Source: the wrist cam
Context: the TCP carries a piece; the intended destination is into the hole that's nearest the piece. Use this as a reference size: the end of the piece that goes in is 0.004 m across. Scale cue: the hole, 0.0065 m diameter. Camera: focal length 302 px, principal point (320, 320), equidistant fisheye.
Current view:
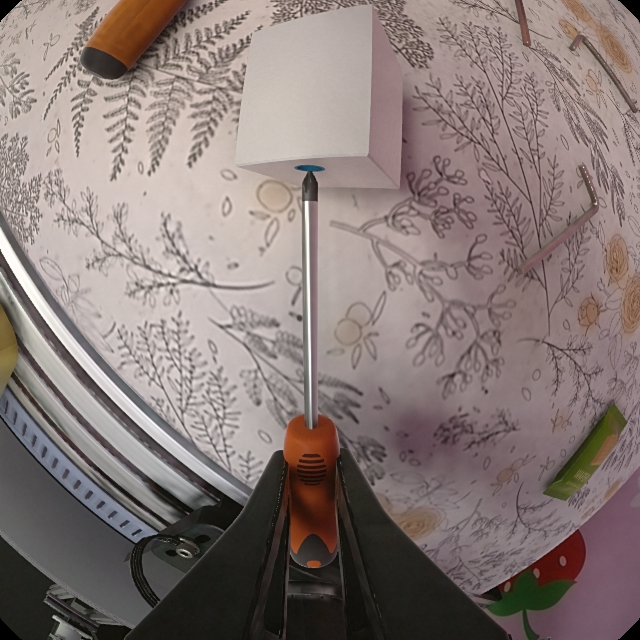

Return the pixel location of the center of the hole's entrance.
(309, 168)
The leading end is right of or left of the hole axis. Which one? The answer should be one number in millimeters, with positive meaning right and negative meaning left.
0.1
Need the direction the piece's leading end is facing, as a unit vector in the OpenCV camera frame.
[0.01, -0.95, -0.30]
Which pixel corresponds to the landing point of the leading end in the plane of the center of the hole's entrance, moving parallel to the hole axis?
(310, 165)
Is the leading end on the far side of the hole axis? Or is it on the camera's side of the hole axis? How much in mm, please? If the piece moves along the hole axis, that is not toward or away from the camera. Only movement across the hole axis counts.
3.3 mm to the camera's side
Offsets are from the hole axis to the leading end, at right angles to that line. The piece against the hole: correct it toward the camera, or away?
away
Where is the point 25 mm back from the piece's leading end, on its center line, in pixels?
(309, 271)
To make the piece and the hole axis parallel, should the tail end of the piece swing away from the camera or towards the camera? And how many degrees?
2° towards
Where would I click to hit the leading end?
(310, 171)
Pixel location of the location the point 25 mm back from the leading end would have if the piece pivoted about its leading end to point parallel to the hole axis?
(304, 271)
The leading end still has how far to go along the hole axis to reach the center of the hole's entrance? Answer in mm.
1.5 mm
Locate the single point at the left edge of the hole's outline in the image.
(296, 167)
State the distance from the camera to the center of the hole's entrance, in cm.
8.0 cm
